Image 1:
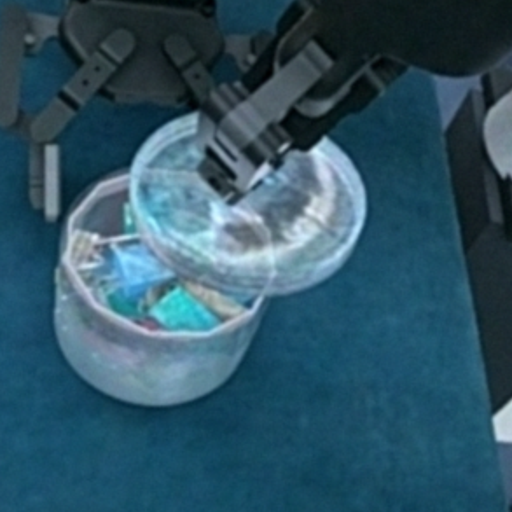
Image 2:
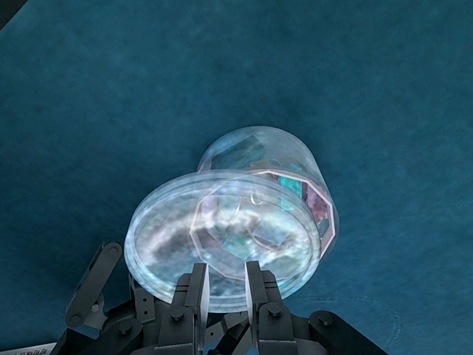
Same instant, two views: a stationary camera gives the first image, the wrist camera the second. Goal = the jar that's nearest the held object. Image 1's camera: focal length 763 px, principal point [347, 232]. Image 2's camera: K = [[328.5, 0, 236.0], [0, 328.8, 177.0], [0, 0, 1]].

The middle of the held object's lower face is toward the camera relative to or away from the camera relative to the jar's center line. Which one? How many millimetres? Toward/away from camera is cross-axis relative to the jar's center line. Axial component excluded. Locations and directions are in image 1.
14 mm away
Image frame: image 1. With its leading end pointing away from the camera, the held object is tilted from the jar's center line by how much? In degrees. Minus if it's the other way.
-2
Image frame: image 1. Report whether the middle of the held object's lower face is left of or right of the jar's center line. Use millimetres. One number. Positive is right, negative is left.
25
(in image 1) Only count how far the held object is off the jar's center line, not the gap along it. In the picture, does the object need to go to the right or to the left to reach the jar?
It needs to go to the left.
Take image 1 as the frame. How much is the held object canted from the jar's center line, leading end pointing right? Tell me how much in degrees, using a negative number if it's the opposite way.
6
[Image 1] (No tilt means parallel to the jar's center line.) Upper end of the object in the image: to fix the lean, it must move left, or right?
right
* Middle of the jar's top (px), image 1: [175, 246]
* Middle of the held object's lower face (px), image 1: [248, 204]
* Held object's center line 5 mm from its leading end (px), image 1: [249, 196]
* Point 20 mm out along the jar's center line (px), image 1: [182, 219]
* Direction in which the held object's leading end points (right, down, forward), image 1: [-0.22, 0.65, 0.73]
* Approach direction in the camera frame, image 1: [-0.32, 0.60, 0.73]
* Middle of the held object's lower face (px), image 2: [224, 243]
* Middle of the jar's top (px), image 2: [262, 233]
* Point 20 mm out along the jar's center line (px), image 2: [265, 256]
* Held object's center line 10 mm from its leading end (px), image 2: [224, 257]
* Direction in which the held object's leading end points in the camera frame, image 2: [-0.03, -0.62, 0.78]
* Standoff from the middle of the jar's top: 26 mm
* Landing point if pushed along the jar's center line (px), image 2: [224, 213]
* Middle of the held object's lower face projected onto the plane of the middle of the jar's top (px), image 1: [235, 239]
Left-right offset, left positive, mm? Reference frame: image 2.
23 mm
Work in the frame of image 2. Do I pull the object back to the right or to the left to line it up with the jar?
right
